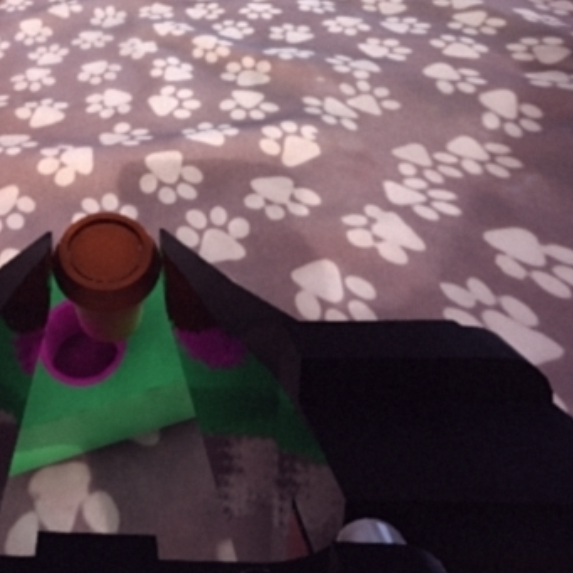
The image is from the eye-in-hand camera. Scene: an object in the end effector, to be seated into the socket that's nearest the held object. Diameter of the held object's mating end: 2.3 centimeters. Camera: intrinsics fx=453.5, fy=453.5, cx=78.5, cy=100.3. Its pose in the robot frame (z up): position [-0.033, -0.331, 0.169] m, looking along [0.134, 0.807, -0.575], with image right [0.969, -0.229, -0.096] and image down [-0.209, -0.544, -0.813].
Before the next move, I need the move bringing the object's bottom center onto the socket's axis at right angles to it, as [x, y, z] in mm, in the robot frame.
[-10.0, -0.7, 0.0]
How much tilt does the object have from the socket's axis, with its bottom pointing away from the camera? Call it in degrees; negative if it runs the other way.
-1
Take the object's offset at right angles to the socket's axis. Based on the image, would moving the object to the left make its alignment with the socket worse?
No
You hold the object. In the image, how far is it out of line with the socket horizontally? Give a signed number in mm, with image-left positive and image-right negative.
-9.8 mm
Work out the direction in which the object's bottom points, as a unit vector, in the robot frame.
[-0.02, -0.02, -1.00]
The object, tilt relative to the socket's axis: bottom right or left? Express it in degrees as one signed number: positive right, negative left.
-1
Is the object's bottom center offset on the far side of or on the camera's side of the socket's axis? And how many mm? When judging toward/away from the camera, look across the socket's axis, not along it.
far side, 1.9 mm
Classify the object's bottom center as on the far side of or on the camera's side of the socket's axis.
far side
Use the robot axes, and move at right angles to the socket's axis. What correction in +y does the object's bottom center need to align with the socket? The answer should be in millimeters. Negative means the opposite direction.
-0.7
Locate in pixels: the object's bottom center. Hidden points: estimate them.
(109, 313)
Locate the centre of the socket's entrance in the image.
(81, 337)
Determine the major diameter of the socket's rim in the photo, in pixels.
78 px
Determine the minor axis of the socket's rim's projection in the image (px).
75 px
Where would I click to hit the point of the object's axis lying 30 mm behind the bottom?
(105, 252)
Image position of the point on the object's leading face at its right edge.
(140, 309)
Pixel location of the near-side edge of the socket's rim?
(86, 378)
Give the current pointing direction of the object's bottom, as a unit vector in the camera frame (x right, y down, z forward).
[0.08, 0.83, 0.55]
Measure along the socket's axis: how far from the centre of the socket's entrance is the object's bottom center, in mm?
7.9 mm
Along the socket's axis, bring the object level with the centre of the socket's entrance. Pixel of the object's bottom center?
(111, 327)
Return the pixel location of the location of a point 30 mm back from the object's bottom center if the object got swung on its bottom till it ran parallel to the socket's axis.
(103, 255)
